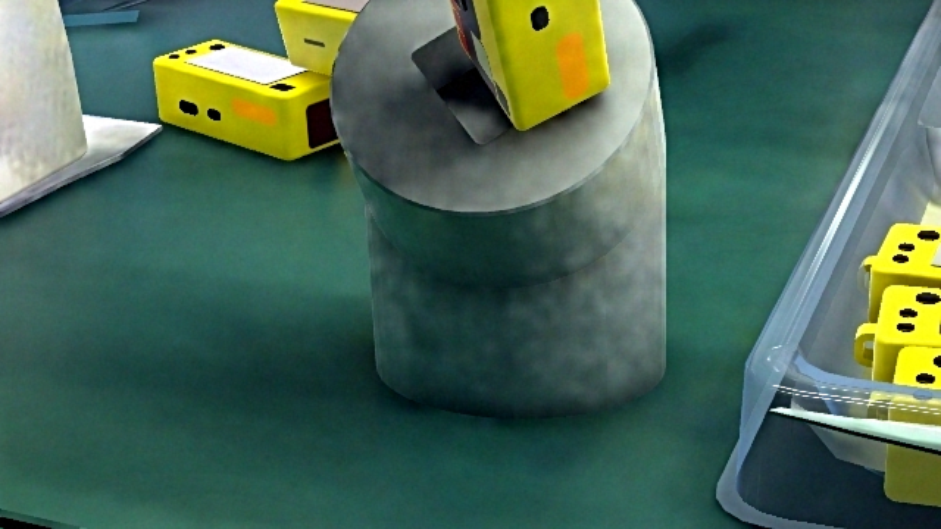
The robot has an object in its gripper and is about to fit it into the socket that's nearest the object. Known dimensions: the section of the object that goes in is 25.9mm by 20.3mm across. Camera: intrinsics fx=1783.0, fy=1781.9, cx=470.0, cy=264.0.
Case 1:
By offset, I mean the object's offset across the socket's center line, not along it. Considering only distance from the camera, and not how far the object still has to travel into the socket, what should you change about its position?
Move it farther from the camera
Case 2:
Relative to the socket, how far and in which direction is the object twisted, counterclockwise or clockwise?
It's twisted 4.7° clockwise.
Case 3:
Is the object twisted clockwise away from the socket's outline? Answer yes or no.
Yes
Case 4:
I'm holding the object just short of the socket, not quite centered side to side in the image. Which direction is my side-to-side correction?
Leftward.
